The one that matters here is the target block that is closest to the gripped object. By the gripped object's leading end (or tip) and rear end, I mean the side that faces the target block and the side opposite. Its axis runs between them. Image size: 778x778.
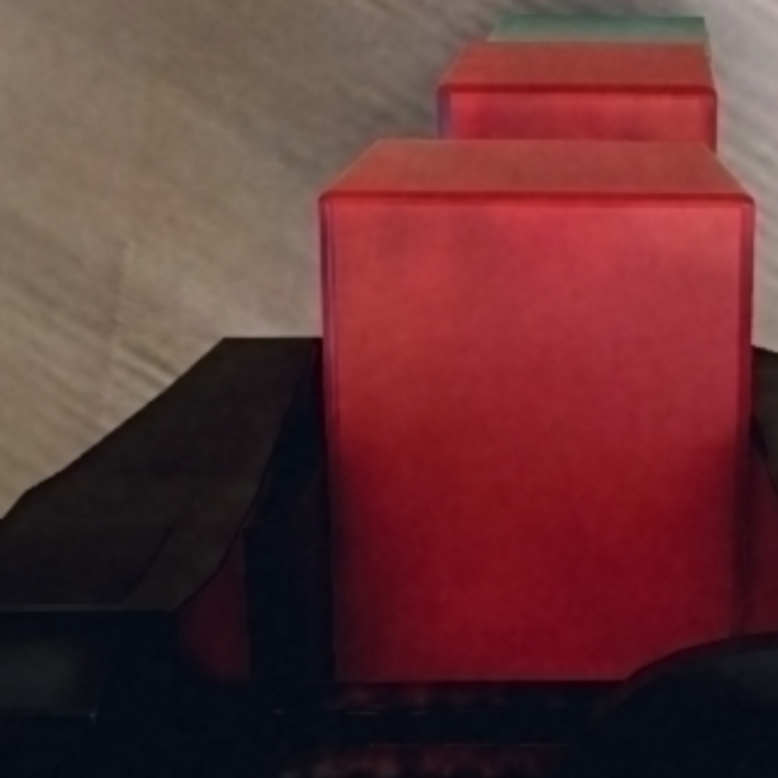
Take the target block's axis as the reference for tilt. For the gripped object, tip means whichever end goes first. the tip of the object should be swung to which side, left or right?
right
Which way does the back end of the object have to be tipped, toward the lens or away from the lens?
Away from the lens
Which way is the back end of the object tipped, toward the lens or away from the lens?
Toward the lens
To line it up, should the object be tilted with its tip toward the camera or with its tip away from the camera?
Tilt it 6° with its tip toward the camera.
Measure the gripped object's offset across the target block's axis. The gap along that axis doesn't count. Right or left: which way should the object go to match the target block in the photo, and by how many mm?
Right, 1.8 mm
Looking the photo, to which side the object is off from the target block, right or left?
Left
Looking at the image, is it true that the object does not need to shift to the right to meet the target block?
No
